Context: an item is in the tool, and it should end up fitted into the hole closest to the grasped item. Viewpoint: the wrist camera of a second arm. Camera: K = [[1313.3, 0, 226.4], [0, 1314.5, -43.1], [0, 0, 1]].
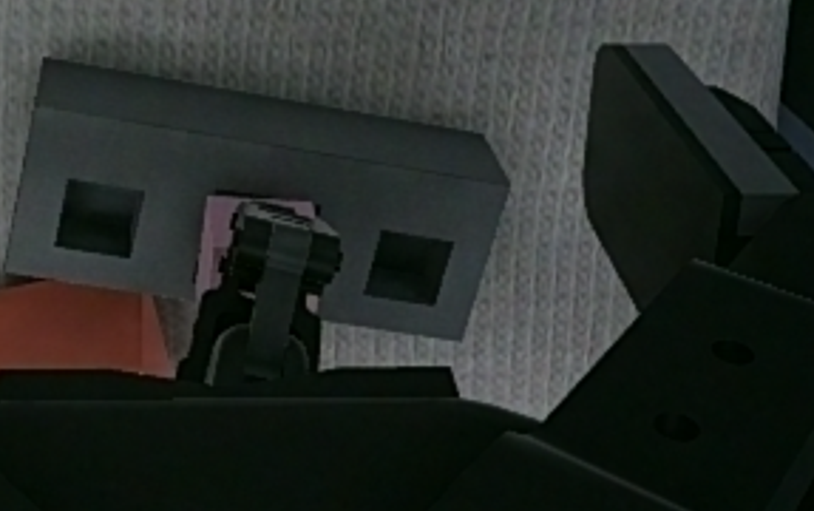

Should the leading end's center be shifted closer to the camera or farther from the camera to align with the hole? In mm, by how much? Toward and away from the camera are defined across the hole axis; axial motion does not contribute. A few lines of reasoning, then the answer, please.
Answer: Leading end at [253, 244], hole at [256, 244]
Gap along the axis ≈ 8.0 mm
Pushed straight in, it lands at [251, 232]
Its miss has a component of 12.8 px closer to the camera
Scale that way ≈ 2.56 px/mm
Offset = 12.8 / 2.56 = 5.0 mm
Final answer: 5.0 mm farther

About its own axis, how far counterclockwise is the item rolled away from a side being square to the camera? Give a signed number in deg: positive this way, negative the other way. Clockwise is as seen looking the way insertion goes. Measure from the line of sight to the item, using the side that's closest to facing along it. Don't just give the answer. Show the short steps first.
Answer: Across its leading end, its midline runs from [200, 240] to [305, 248]
Square to the camera, that would run from [200, 251] to [305, 237]
So it's rolled about 13° clockwise
Final answer: -13

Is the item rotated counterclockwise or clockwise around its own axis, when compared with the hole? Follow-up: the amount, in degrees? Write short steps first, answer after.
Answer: Across its leading end, its midline runs from [200, 240] to [305, 248]
Matched to the hole, that would run from [201, 235] to [304, 253]
So it's rolled about 6° counterclockwise
Final answer: 6° counterclockwise

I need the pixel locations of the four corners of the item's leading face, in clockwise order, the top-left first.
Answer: [205, 194], [312, 201], [299, 293], [195, 286]

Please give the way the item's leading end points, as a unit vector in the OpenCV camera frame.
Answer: [-0.05, -0.32, 0.95]

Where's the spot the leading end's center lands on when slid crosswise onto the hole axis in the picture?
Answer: [258, 256]
